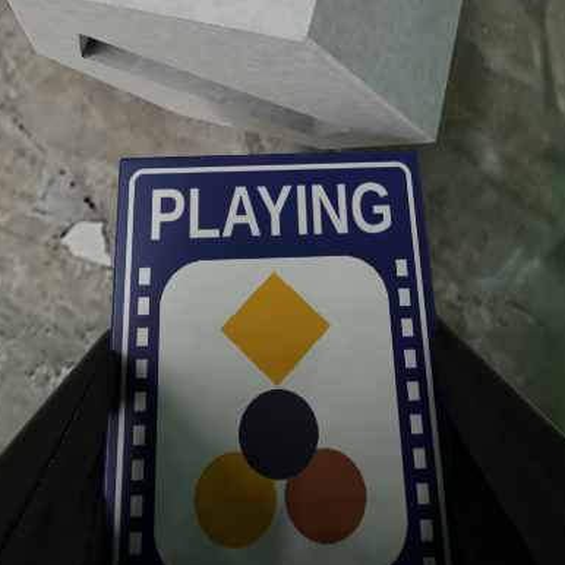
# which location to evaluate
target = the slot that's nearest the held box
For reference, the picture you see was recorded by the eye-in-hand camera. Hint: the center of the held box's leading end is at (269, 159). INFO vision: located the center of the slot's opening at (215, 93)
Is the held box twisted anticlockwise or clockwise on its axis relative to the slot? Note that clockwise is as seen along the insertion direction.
anticlockwise

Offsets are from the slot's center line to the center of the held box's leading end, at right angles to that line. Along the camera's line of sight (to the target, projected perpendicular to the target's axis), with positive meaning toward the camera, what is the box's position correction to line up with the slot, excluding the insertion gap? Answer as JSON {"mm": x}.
{"mm": -4.8}

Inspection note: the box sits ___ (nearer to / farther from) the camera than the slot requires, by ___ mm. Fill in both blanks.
Nearer to, 4.8 mm

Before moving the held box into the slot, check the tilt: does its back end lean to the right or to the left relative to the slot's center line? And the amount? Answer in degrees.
17° right

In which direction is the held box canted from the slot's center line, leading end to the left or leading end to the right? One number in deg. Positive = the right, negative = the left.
-17
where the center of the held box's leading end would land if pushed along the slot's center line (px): (283, 108)
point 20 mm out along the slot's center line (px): (189, 176)

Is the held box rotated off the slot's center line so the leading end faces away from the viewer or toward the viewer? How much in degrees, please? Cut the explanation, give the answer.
3° away

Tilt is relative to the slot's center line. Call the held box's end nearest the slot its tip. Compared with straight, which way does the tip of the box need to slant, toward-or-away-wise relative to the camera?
Toward the camera
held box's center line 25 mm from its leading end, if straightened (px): (238, 274)
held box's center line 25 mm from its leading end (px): (272, 279)
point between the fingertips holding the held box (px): (274, 350)
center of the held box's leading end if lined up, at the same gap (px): (200, 142)
